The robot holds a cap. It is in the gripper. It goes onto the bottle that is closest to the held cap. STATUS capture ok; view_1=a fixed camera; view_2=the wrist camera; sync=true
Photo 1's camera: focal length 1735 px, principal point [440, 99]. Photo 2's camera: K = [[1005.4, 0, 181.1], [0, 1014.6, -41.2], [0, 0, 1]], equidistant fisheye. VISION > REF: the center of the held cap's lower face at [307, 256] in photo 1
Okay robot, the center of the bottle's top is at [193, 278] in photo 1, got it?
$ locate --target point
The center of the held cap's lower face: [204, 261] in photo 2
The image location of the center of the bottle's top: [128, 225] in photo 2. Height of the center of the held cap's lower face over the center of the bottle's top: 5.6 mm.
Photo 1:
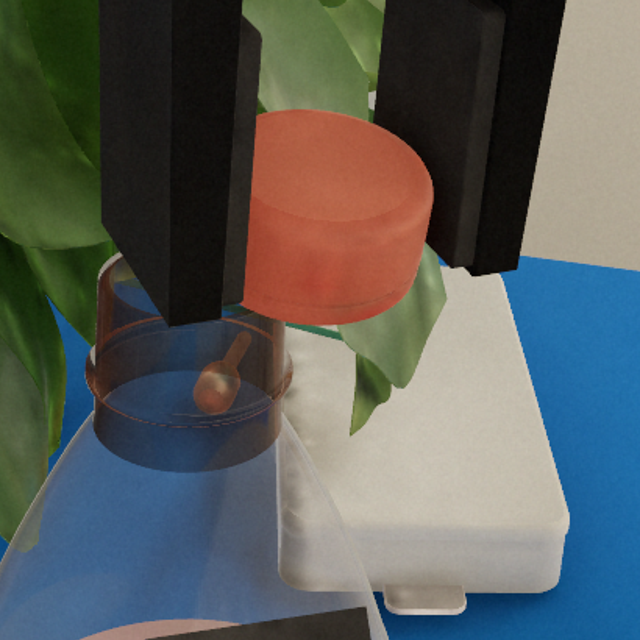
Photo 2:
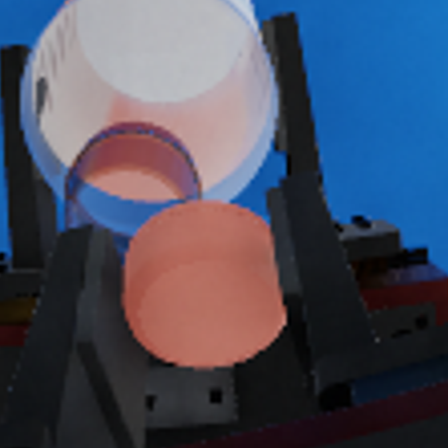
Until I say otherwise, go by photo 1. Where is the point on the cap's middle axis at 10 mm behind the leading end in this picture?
[317, 195]
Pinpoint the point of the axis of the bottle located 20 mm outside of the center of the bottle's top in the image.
[198, 142]
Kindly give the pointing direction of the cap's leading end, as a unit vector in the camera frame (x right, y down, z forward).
[-0.17, 0.84, 0.52]
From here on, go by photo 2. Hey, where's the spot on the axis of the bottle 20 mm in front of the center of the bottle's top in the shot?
[121, 275]
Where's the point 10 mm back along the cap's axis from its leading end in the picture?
[206, 296]
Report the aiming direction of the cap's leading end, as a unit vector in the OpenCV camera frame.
[-0.03, -0.37, 0.93]
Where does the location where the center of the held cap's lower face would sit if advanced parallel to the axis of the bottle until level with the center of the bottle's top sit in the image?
[204, 248]
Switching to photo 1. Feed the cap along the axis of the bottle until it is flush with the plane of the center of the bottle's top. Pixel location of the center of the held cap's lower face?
[304, 293]
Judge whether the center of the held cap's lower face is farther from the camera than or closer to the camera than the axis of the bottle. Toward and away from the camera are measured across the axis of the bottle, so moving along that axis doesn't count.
closer
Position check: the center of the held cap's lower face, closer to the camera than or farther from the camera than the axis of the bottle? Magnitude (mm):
closer, 2.9 mm
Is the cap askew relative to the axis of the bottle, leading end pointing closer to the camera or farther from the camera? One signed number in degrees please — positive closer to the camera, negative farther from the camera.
-10
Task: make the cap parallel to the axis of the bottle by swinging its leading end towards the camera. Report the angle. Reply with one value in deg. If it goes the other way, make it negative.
+10
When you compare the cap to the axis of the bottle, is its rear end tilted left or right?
right
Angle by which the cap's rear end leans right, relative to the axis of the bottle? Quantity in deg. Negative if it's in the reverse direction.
+4
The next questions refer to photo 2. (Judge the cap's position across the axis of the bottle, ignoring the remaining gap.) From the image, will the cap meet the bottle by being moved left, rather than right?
Yes
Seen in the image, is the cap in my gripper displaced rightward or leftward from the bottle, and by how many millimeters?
Rightward, 14.8 mm
